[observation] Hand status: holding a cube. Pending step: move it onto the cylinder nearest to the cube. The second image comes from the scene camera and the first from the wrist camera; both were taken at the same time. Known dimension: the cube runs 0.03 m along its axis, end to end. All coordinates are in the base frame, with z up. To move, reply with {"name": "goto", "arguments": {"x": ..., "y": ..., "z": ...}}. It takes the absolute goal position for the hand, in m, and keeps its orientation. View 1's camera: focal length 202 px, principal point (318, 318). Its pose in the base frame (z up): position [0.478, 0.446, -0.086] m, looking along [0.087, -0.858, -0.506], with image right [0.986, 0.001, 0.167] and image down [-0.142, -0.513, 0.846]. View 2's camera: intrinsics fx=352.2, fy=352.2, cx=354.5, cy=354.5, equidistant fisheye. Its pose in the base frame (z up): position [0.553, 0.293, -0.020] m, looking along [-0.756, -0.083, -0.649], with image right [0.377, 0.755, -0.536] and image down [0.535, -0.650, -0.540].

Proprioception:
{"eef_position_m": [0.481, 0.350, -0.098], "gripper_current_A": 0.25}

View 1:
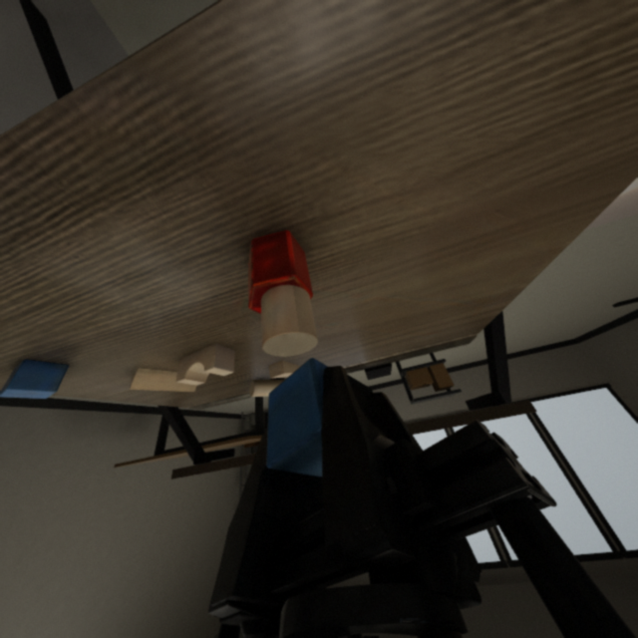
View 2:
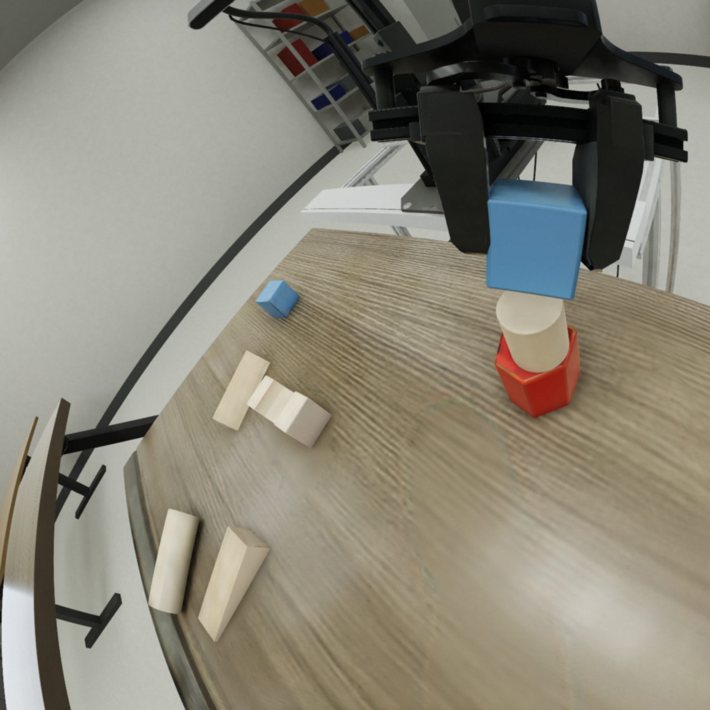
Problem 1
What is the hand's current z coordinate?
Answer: -0.098

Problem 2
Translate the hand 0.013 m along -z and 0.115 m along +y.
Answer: {"name": "goto", "arguments": {"x": 0.481, "y": 0.465, "z": -0.111}}
